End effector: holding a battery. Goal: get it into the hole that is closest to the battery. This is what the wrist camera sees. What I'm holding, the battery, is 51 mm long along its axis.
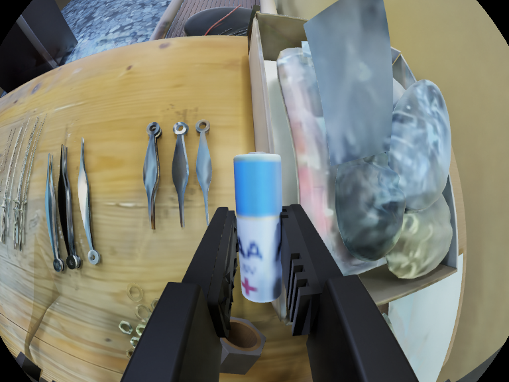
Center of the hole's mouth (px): [239, 334]
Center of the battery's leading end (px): [261, 293]
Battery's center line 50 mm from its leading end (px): [257, 155]
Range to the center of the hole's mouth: 10.2 cm
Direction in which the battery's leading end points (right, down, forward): [0.04, 0.99, 0.13]
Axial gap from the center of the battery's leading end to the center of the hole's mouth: 30.1 mm
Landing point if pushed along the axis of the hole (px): [232, 341]
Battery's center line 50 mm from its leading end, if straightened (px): [322, 170]
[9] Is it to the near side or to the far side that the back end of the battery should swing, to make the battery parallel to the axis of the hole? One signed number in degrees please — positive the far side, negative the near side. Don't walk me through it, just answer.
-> 14
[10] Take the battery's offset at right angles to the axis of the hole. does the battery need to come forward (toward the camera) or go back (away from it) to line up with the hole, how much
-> back, 7.5 mm
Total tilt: 27°
